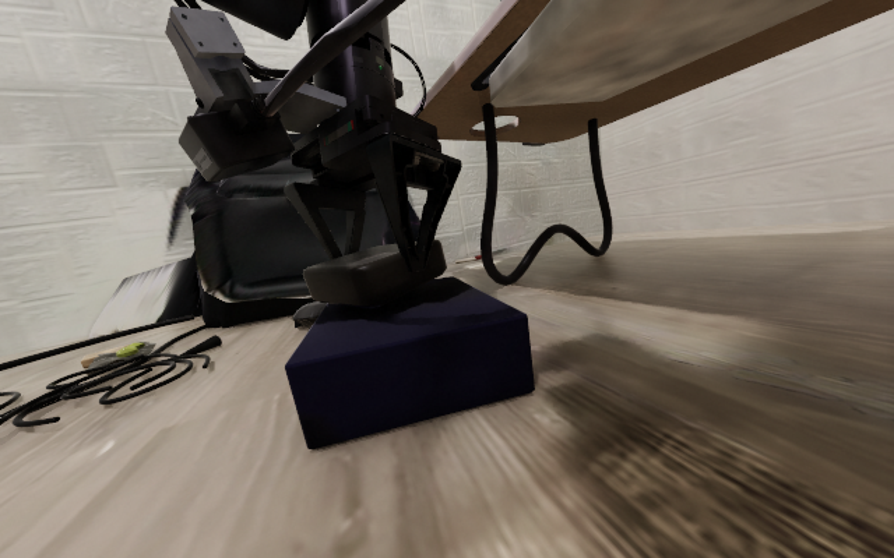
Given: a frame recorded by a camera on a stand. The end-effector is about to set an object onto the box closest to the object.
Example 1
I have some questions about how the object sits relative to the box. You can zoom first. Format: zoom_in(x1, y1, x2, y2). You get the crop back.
zoom_in(60, 20, 570, 530)
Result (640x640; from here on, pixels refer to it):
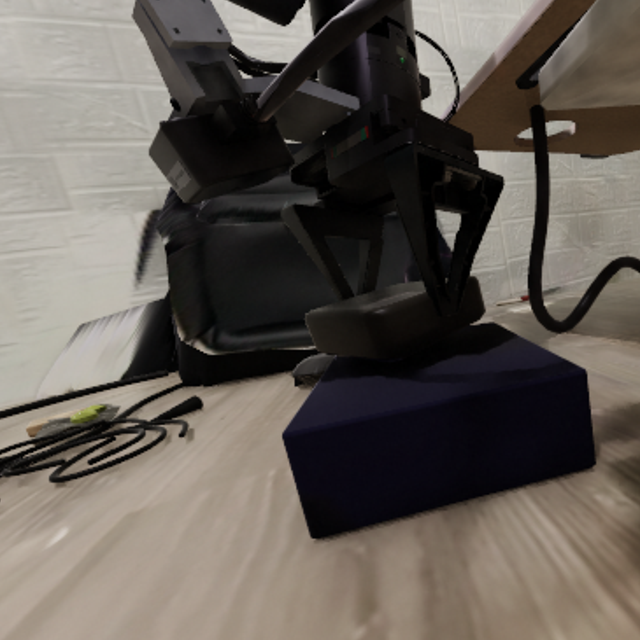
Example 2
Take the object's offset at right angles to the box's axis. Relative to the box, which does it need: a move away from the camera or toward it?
toward
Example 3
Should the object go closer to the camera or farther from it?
Closer
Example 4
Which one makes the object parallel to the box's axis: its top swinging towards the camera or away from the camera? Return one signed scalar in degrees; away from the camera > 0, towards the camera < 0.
4
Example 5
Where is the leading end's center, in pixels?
[404, 335]
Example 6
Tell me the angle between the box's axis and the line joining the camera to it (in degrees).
77
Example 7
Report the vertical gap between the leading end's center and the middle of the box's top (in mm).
11.5
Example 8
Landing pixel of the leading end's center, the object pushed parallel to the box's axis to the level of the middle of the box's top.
[407, 352]
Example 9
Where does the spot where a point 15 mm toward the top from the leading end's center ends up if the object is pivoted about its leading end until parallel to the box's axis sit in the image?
[399, 313]
